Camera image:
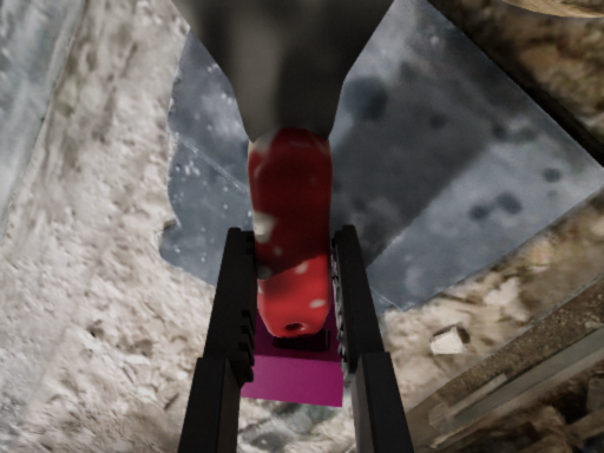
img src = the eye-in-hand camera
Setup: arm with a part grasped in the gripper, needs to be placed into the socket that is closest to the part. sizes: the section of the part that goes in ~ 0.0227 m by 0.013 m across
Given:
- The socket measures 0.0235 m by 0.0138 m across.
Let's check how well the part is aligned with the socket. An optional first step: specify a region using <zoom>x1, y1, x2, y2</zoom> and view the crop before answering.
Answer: <zoom>150, 150, 400, 400</zoom>
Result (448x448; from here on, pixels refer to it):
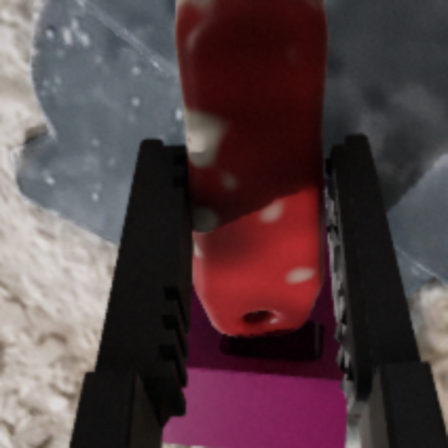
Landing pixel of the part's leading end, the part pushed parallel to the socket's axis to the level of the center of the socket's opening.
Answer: x=260, y=328
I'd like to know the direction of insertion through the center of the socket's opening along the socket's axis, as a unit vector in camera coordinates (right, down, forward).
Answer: [0.02, 0.91, 0.42]
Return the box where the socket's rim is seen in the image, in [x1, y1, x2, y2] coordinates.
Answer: [216, 314, 325, 363]
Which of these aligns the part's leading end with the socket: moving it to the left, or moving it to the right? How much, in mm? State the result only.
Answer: right, 3 mm
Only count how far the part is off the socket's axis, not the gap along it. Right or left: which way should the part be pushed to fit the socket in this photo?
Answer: It should be pushed to the right.
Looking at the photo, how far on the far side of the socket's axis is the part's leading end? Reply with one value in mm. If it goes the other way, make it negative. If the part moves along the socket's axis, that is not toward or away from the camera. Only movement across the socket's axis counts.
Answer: 3
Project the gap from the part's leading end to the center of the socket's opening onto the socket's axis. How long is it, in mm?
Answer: 5 mm
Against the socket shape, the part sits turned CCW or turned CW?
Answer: CCW
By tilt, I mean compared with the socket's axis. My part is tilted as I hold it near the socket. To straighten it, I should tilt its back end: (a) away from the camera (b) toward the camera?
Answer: a
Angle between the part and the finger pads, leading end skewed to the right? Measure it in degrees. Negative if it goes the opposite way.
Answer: 0
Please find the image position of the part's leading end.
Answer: x=259, y=312
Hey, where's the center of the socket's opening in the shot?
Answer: x=272, y=337
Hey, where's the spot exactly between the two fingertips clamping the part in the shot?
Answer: x=255, y=170
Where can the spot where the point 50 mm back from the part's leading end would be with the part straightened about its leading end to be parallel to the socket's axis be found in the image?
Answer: x=252, y=115
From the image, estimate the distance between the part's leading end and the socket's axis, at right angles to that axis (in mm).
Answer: 4 mm
